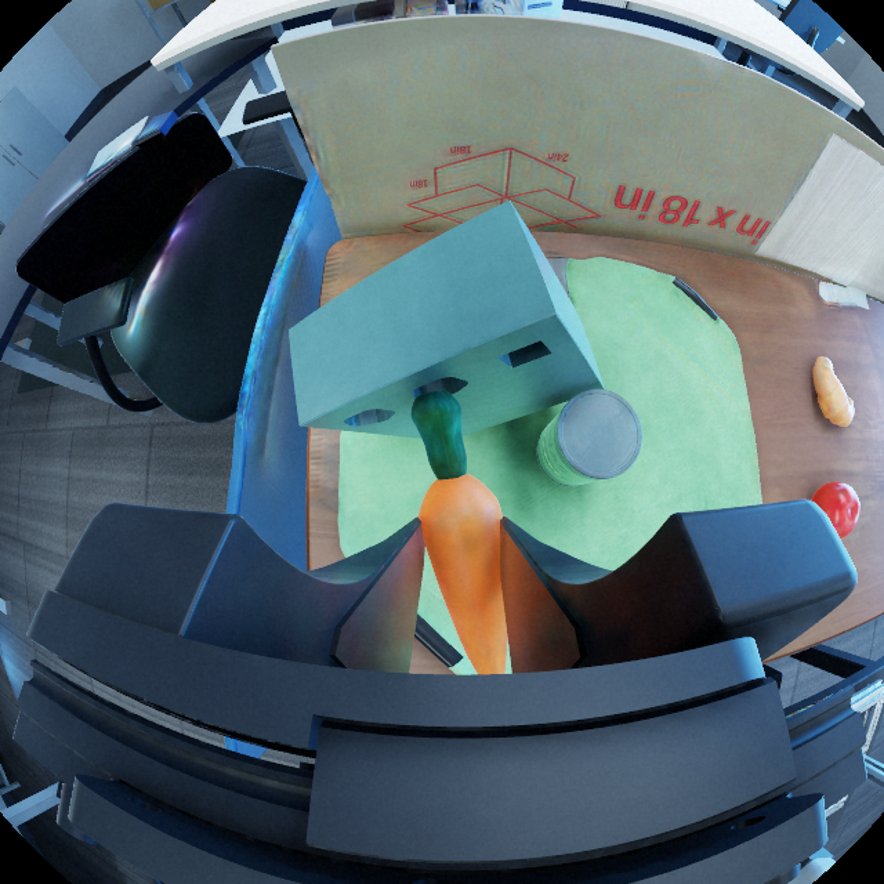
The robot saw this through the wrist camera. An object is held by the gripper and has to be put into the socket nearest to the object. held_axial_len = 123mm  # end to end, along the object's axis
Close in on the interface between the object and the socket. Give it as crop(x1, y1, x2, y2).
crop(320, 280, 600, 560)
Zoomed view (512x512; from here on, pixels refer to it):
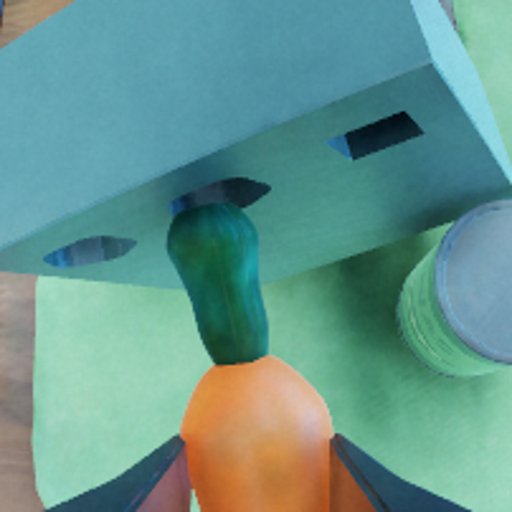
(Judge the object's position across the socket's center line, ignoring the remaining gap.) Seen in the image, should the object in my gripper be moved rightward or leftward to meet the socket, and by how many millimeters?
Rightward, 3.5 mm
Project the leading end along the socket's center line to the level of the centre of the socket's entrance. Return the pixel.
[200, 197]
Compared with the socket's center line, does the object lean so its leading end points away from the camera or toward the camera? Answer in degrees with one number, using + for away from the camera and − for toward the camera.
-12
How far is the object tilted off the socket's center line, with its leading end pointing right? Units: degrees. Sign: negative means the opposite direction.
0
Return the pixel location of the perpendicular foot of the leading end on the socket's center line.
[221, 206]
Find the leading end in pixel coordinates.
[202, 205]
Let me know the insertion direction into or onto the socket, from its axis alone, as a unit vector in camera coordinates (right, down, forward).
[-0.22, -0.96, 0.18]
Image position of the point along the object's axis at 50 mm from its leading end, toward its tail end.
[262, 459]
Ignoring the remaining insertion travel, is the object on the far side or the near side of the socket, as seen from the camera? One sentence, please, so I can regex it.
It is on the near side.
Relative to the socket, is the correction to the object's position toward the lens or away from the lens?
Away from the lens
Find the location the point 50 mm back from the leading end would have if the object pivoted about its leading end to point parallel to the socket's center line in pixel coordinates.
[263, 469]
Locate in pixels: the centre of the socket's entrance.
[219, 198]
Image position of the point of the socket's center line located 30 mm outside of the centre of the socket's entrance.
[255, 349]
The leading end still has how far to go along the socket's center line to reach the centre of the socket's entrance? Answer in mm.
1.7 mm
